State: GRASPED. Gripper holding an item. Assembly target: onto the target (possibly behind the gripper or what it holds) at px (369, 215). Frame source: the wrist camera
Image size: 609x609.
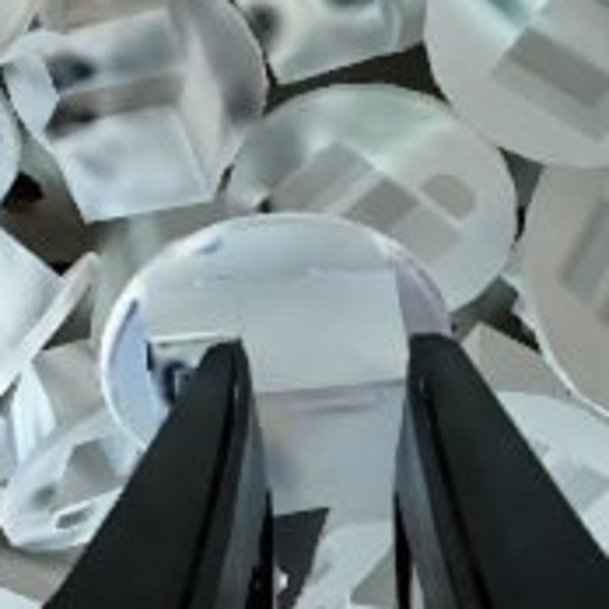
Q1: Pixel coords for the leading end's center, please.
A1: (278, 343)

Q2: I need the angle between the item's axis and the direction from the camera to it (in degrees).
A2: 43 deg

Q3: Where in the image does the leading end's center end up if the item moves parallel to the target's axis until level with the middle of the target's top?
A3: (306, 205)

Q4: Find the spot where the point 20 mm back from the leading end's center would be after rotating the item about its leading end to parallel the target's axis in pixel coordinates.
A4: (239, 529)

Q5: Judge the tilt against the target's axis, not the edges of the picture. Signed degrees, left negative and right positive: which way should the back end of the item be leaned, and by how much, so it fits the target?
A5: -12°

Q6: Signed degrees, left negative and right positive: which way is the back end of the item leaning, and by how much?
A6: +12°

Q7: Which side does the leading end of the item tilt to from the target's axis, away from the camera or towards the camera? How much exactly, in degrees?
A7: Away, 3 deg

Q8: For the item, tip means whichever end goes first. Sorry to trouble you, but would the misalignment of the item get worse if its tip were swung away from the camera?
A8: Yes

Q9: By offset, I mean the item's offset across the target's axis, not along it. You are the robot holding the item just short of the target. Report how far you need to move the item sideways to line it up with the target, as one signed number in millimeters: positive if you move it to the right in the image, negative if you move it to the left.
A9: +7 mm

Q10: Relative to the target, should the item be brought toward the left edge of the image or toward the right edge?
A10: It should be brought toward the right edge.

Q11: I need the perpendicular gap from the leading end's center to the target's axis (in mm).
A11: 7 mm
